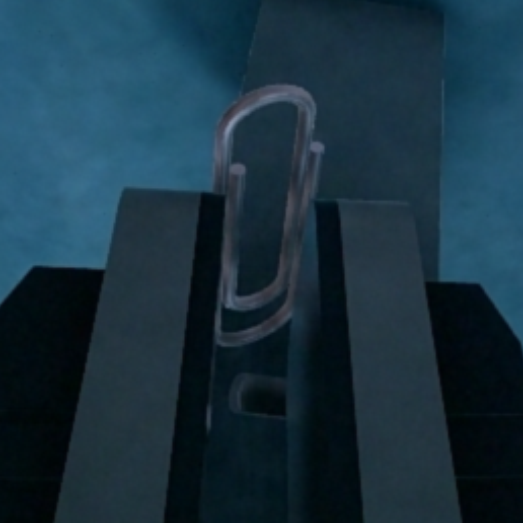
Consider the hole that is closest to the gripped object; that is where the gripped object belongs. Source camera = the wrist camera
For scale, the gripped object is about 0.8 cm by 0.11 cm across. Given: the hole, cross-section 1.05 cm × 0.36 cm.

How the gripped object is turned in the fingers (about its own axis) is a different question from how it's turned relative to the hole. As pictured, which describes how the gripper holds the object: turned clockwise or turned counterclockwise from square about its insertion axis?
It's held turned counterclockwise from square.

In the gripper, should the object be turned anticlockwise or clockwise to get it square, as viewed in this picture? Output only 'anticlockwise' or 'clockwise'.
clockwise

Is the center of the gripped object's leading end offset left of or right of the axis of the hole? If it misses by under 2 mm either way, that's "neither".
left

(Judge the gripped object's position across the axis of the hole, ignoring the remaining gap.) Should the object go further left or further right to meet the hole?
right

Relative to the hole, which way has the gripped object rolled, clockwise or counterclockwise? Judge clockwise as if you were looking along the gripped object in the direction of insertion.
counterclockwise

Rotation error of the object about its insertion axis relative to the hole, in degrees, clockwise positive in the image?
-32

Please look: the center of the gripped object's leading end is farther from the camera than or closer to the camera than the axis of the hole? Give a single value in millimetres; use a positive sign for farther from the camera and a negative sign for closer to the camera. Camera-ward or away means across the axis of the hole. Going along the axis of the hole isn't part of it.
-0.3

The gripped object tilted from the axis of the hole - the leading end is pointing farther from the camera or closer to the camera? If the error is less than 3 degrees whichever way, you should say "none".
none

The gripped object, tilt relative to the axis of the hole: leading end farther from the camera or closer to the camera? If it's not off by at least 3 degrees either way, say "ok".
ok
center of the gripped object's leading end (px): (251, 338)
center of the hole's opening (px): (296, 399)
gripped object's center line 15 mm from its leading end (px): (263, 222)
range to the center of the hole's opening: 9.2 cm
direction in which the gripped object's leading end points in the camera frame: [-0.17, 0.71, 0.68]
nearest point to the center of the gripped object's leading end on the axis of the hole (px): (306, 341)
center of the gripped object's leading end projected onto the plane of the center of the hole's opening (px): (245, 397)
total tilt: 1 degree
